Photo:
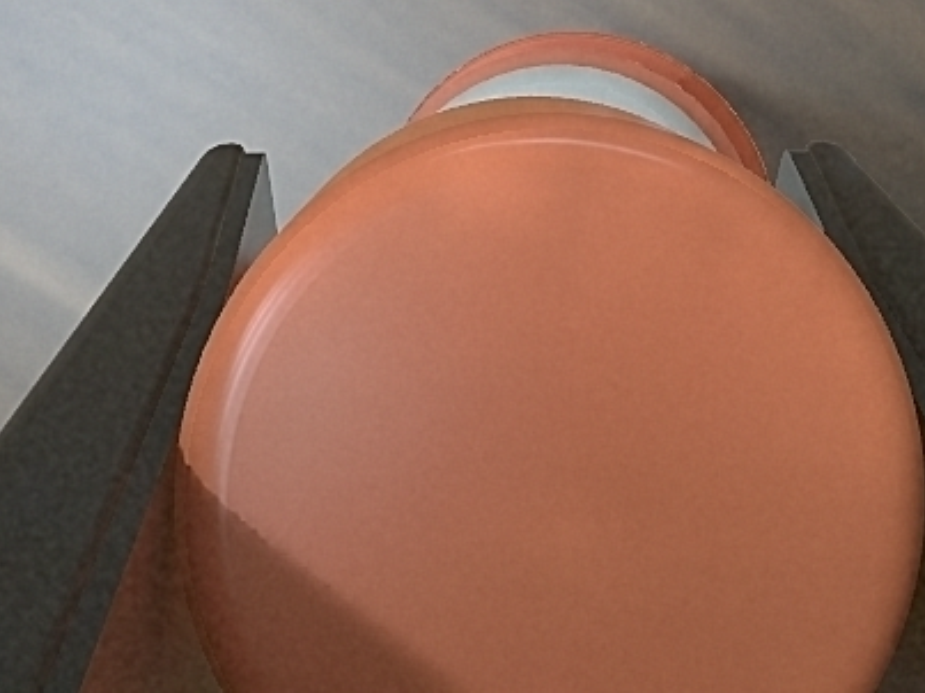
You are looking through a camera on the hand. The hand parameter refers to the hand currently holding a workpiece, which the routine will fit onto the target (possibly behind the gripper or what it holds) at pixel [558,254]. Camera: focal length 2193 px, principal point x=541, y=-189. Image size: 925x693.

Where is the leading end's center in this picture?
x=533, y=393

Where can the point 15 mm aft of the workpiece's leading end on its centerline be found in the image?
x=544, y=452

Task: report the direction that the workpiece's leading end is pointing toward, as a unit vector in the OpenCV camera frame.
[-0.03, 0.11, 0.99]

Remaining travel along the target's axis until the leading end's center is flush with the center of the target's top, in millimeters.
Hard to tell when looking along the axis: about 26 to 41 mm. A side view would settle it.

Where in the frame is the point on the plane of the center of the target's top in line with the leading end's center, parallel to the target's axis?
x=569, y=321

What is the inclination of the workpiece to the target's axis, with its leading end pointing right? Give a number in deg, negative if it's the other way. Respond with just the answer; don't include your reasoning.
-6

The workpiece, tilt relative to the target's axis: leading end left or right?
Left

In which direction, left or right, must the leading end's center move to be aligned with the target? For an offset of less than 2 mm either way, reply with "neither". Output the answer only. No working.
neither

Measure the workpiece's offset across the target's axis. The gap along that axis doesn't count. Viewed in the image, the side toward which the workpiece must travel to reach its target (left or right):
Left

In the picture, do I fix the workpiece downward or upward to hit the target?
Fix it upward in the picture.

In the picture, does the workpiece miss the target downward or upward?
It misses downward in the picture.

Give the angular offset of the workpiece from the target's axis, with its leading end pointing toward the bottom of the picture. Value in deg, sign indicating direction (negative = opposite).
-1
